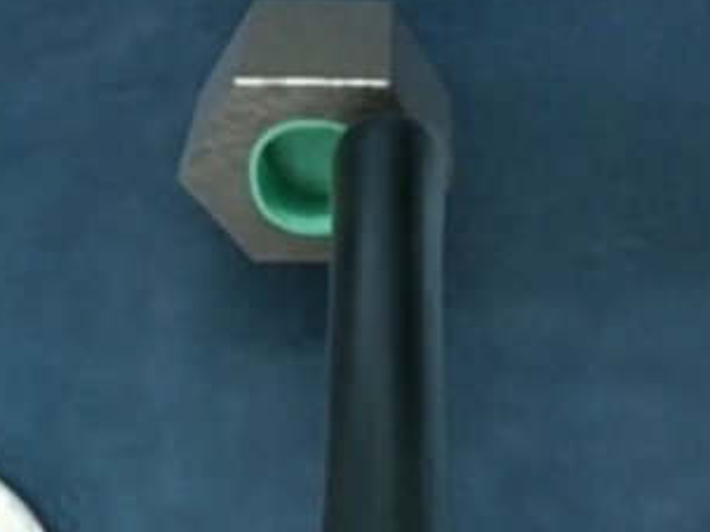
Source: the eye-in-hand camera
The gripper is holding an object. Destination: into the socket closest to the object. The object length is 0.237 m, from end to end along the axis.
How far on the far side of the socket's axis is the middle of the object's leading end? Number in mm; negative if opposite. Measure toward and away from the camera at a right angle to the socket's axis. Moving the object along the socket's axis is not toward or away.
-10.1

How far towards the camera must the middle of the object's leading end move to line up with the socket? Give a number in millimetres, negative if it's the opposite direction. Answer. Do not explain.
-10.1

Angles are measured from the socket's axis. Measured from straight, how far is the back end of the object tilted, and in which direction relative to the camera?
2°, away from the camera

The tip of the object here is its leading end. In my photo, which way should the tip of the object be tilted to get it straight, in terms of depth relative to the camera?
Away from the camera

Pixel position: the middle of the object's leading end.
(387, 157)

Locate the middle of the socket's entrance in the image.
(314, 180)

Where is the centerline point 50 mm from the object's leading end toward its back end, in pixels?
(384, 386)

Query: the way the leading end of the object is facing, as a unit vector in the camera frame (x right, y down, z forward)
[0.00, -0.89, 0.46]

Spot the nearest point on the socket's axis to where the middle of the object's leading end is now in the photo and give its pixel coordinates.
(312, 195)

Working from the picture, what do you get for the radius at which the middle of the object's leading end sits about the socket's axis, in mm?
16.6 mm
